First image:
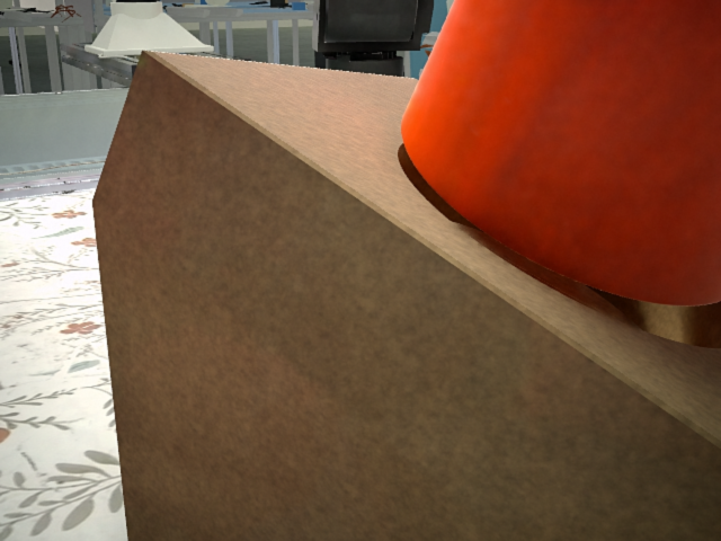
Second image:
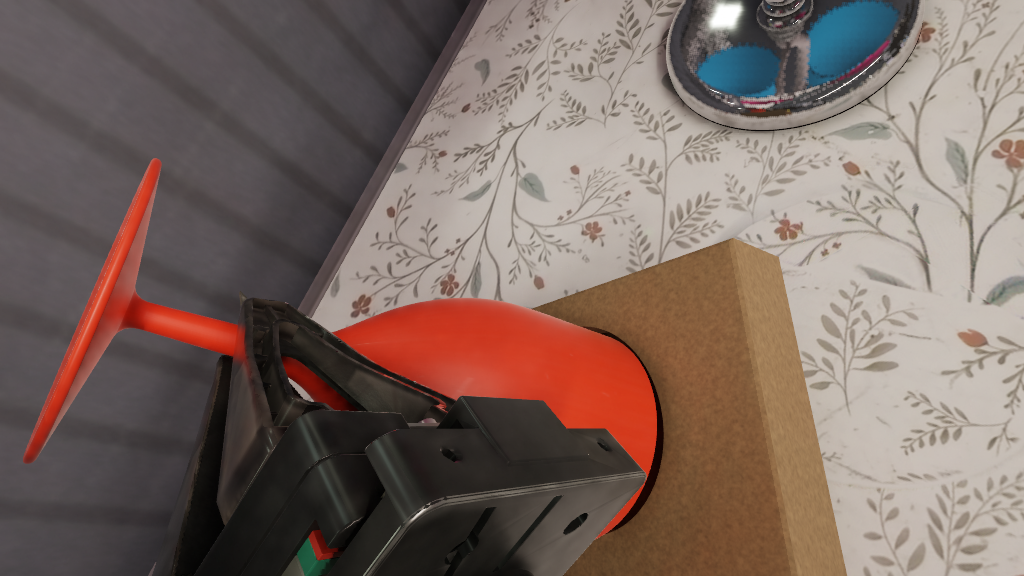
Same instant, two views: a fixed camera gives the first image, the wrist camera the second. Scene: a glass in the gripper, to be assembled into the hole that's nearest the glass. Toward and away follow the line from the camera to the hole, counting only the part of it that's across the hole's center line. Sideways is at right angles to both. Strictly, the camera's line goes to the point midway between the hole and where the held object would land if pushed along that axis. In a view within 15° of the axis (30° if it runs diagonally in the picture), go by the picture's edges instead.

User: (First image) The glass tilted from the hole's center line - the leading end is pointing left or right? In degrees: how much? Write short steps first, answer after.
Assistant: Leading end at [573, 186]
30 mm back along its center line: [639, 65]
If it were straight, that would be at [644, 63]
The difference has a component of 3.6 px left
At about 4.88 px/mm, that's 3.6 / 4.88 = 0.7 mm
Its tail end leans asin(0.7 / 30) = 1° that way, so its leading end points right
So: 1 degree right
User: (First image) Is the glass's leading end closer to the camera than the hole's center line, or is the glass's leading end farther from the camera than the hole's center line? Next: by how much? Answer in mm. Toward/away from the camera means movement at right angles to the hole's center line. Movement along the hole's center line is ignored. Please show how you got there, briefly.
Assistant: The first image: leading end at [573, 186], hole at [570, 230]
The second image: leading end at [573, 433], hole at [577, 427]
Let g be the gap along the axis, d the offset away from the first image's camera, and s the offset to the right in the first image
s ≈ -4.4 mm
In the first image it looks 8.9 mm out along the axis: 0.97 g + 0.25 d = 8.9
In the second image it looks 2.4 mm across the axis (down is positive): 0.95 d + 0.33 s = 2.4
Solving: g = 8.1 mm, d = 4.1 mm
So: 4.1 mm farther
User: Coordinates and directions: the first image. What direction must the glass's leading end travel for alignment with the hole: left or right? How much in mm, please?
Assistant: 4.4 mm right
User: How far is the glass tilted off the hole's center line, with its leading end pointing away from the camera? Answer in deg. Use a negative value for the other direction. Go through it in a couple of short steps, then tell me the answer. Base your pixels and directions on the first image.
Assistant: If it were straight, the glass would be seen about 78° from end-on
It's seen about 68° from end-on
Its tail end leans 78 - 68 = 10° closer to the camera, so its leading end points farther from the camera
So: 10
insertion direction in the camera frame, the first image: [-0.41, 0.83, 0.39]
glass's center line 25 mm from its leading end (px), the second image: [527, 420]
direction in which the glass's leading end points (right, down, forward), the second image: [0.76, 0.33, 0.56]
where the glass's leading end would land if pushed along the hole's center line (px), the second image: [587, 433]
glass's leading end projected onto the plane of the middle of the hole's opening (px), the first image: [555, 217]
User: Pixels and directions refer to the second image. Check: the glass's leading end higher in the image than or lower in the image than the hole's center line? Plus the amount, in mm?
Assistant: 2.4 mm lower
